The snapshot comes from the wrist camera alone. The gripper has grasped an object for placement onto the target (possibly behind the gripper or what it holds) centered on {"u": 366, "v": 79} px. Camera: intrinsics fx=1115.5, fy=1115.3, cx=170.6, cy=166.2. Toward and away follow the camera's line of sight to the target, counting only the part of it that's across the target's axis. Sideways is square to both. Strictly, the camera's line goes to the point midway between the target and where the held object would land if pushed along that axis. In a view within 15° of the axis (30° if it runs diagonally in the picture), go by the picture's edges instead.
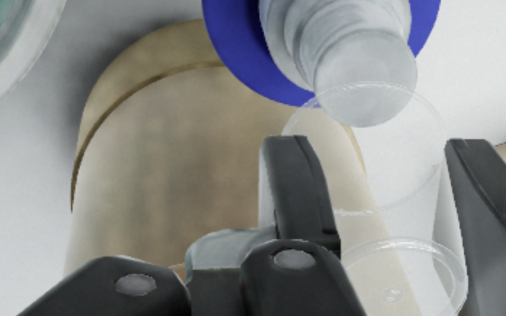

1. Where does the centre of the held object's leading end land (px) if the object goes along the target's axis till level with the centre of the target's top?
(353, 131)

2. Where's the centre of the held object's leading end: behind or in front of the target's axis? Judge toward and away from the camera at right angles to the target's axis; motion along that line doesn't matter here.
behind

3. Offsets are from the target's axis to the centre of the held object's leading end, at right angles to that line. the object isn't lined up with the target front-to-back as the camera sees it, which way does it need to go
forward, toward the camera

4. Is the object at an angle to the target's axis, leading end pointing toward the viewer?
yes

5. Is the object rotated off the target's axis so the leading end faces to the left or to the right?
right

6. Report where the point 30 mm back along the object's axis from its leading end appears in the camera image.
(389, 280)

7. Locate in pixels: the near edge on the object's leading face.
(329, 88)

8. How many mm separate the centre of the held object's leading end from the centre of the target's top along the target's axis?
7.9 mm

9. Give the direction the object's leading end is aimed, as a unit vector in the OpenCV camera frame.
[0.00, -0.63, 0.78]

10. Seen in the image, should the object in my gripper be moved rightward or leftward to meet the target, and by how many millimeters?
Rightward, 5.4 mm

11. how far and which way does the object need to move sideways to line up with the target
5.4 mm right

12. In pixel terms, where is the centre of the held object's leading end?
(361, 149)
